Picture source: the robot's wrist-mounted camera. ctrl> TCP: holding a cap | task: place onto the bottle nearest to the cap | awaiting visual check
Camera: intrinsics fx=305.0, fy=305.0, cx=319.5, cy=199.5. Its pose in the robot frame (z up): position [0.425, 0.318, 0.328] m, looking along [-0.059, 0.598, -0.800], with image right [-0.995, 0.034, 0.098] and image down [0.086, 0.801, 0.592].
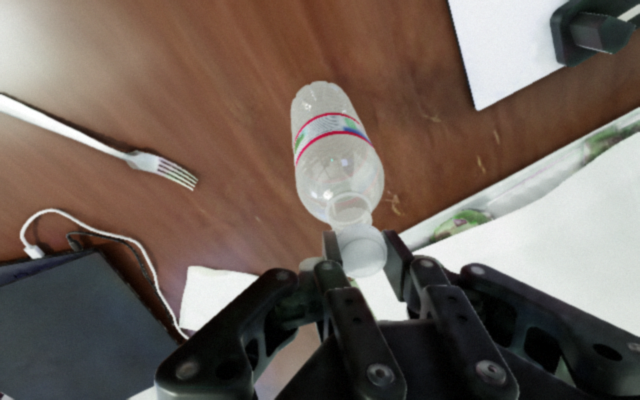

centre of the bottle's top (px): (351, 223)
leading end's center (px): (358, 246)
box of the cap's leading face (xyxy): [332, 223, 384, 267]
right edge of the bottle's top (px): (372, 218)
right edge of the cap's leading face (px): (383, 239)
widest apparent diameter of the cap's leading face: 52 px
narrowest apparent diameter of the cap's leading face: 44 px
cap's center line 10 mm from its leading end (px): (361, 256)
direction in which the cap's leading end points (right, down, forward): [-0.05, -0.39, 0.92]
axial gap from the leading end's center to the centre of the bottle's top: 16.8 mm
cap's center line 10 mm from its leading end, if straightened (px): (362, 259)
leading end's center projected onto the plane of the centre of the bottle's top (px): (352, 226)
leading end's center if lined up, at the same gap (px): (357, 243)

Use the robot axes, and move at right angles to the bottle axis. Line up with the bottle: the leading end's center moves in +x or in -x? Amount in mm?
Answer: +x, 0.6 mm

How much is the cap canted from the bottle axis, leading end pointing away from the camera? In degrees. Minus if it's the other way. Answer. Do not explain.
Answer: 14

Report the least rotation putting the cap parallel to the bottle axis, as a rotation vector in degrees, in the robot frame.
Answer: [-14, -2, 0]

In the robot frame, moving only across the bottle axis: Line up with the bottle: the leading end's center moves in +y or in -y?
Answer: -y

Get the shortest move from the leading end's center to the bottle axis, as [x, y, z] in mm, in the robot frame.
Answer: [0.6, -1.9, 0.0]
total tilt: 14 deg
